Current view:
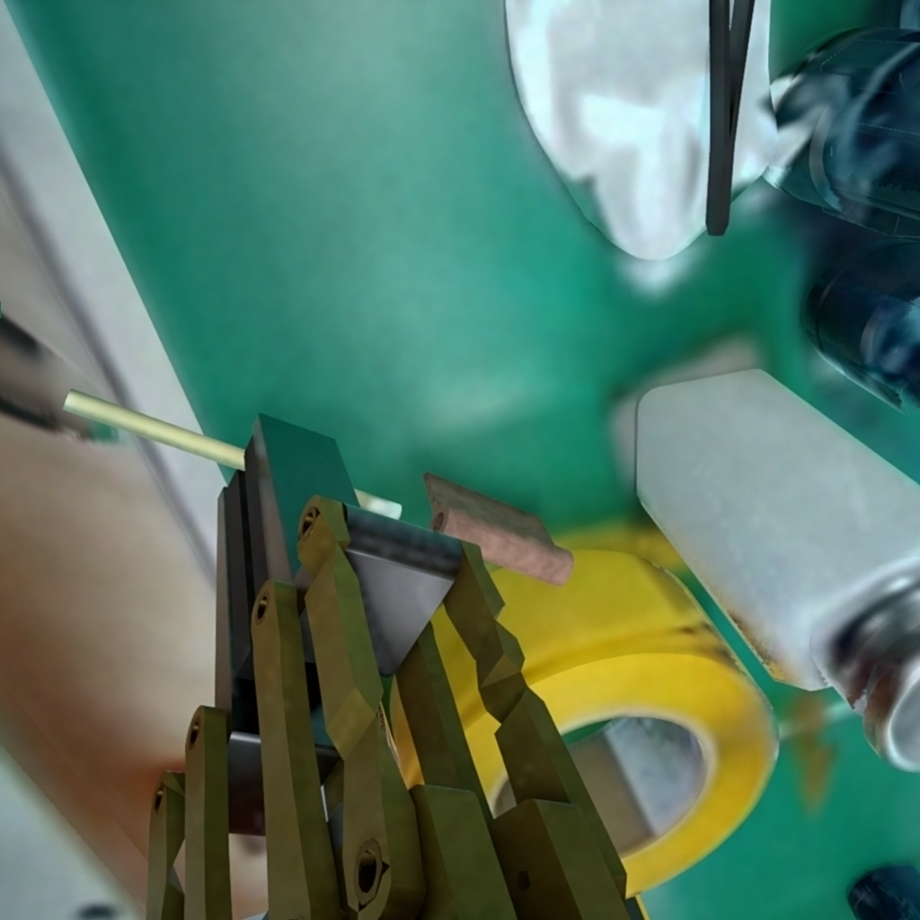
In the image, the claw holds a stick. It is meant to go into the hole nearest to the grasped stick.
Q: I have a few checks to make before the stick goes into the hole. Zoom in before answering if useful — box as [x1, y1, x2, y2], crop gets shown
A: [360, 450, 490, 580]
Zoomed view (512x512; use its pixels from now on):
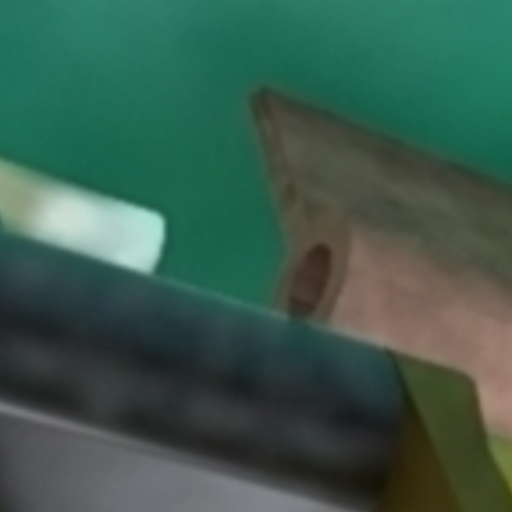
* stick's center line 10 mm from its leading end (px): (20, 206)
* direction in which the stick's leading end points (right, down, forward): [0.85, 0.33, 0.41]
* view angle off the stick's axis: 69 deg
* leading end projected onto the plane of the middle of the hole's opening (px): (314, 311)
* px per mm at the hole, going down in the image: 13.5
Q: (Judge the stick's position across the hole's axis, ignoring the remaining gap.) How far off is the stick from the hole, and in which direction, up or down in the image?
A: 1.9 mm down
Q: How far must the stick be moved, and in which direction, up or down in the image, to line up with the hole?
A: 1.9 mm up
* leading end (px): (146, 250)
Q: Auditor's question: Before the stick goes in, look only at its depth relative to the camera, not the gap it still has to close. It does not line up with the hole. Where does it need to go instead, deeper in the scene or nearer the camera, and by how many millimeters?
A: Deeper in the scene, 2.7 mm
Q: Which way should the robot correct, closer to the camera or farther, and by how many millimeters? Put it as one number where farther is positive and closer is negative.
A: +2.7 mm
